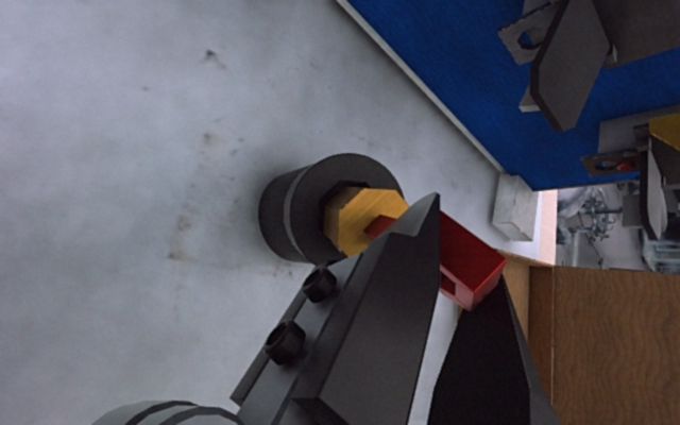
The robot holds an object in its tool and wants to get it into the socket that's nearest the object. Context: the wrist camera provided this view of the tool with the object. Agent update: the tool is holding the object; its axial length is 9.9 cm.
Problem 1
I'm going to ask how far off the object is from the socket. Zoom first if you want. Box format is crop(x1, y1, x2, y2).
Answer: crop(210, 60, 550, 400)
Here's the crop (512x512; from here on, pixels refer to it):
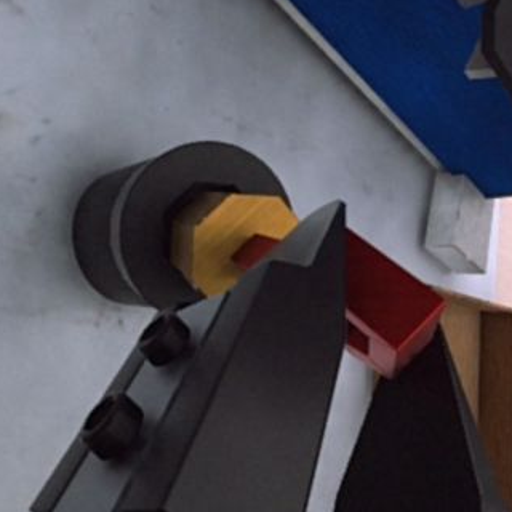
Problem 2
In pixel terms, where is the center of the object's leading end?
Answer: (220, 242)
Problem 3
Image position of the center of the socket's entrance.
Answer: (212, 233)
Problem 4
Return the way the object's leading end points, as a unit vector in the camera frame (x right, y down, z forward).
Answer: [-0.22, -0.09, 0.97]
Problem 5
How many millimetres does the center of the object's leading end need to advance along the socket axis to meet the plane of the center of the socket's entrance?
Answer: 1.8 mm
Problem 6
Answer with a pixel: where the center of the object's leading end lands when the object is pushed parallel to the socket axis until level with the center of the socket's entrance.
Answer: (218, 242)
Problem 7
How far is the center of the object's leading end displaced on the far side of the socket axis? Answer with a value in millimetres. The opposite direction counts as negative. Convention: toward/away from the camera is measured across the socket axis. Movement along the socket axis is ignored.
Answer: 2.5
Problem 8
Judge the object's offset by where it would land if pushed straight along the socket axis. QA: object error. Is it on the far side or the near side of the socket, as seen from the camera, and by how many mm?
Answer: Far side, 2.5 mm
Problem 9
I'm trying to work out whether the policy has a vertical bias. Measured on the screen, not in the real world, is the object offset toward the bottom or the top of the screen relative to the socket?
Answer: Bottom
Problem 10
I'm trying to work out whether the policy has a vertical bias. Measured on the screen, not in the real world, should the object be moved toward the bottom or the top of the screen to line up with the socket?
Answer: Top
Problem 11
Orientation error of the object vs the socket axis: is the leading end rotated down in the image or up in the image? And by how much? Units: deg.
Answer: up, 3.6 deg
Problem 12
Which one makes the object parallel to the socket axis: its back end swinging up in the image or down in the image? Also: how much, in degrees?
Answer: up, 3.6 deg
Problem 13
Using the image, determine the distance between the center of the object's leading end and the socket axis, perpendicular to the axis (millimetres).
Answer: 3.6 mm
